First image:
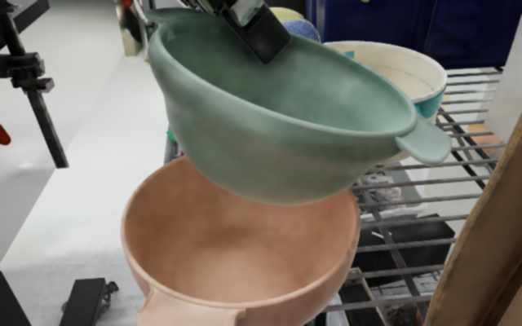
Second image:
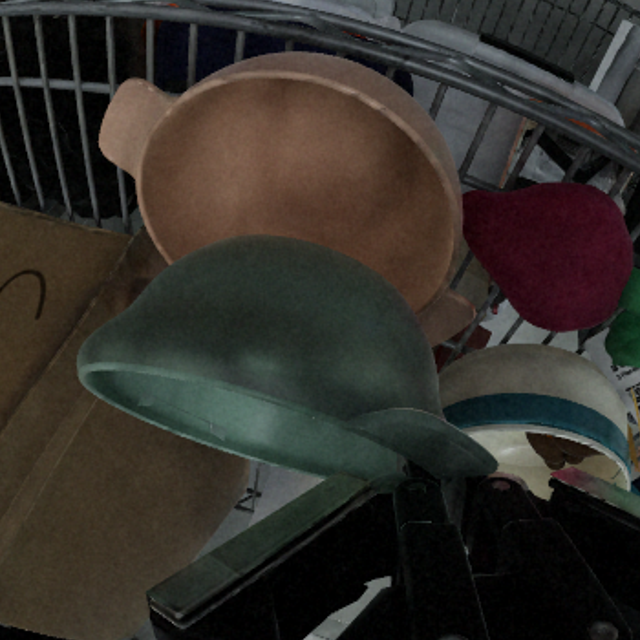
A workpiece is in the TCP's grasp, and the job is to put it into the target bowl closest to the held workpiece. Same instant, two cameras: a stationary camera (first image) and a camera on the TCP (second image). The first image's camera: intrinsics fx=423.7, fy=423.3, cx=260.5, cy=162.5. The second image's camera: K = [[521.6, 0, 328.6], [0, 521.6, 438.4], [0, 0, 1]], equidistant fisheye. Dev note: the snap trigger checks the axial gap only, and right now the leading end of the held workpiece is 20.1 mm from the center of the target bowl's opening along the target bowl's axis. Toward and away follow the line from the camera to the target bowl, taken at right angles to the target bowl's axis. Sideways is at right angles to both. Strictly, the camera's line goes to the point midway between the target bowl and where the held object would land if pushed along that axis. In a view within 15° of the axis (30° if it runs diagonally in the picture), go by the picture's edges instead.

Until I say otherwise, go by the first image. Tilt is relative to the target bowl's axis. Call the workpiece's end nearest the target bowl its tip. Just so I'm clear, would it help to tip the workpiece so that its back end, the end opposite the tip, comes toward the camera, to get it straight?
Yes
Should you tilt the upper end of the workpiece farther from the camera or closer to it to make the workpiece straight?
closer
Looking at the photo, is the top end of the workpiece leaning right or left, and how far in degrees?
Right, 17°
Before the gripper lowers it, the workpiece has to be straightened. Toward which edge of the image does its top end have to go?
Left
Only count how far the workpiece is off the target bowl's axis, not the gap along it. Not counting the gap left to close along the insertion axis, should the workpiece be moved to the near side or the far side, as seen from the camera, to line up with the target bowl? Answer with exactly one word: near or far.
near
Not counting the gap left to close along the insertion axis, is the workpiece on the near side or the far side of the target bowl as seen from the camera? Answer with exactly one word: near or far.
far
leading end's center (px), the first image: [258, 157]
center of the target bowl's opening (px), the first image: [241, 207]
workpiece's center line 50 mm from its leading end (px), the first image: [290, 66]
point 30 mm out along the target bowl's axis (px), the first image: [239, 158]
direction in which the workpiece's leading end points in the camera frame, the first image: [-0.29, 0.82, 0.50]
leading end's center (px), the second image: [303, 298]
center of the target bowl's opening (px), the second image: [287, 229]
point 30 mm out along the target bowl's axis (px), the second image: [258, 286]
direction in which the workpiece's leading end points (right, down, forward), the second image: [0.27, -0.95, 0.18]
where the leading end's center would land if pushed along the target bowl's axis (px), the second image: [319, 261]
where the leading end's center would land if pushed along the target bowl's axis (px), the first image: [259, 188]
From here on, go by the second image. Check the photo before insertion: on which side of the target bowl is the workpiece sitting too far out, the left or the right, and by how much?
The right, 15.2 mm
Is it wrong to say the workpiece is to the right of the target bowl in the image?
No
